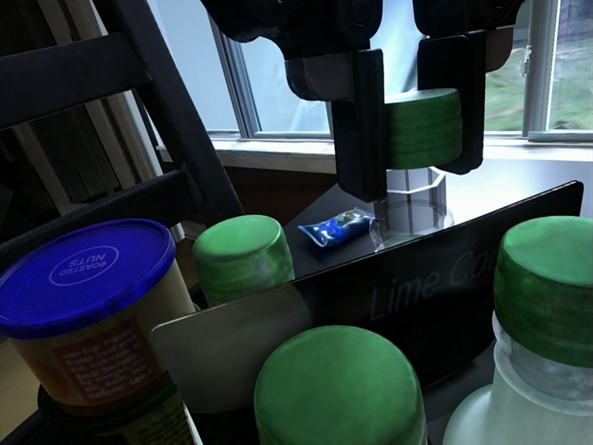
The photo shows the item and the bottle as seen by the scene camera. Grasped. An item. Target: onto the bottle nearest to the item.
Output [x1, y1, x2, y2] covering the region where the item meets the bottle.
[320, 50, 480, 210]
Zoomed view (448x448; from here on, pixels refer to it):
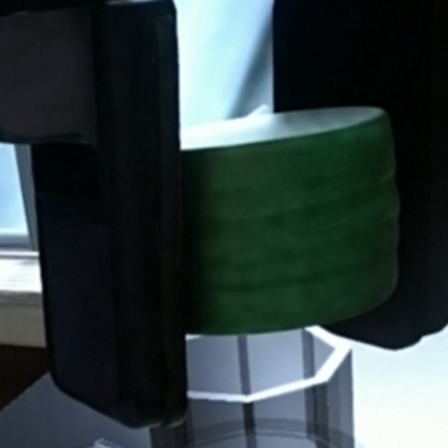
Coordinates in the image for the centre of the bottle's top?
(244, 357)
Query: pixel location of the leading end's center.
(261, 303)
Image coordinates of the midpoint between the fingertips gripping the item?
(252, 363)
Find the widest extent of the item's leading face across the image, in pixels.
263
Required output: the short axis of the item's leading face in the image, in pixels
62
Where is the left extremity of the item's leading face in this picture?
(135, 317)
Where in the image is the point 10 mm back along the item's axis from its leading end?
(255, 205)
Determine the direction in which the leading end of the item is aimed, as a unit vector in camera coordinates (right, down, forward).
[0.17, 0.92, 0.36]
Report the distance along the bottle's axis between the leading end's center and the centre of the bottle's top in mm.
6 mm
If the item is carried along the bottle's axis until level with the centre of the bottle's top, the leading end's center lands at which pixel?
(265, 354)
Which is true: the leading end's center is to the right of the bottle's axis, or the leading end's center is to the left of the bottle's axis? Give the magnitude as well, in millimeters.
2 mm right
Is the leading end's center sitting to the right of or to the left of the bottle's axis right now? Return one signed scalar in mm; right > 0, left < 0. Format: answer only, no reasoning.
+2
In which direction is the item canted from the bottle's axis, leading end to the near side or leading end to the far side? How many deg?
6.5 degrees to the near side
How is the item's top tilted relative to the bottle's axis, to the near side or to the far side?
Far side
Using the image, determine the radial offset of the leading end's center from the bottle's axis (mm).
2
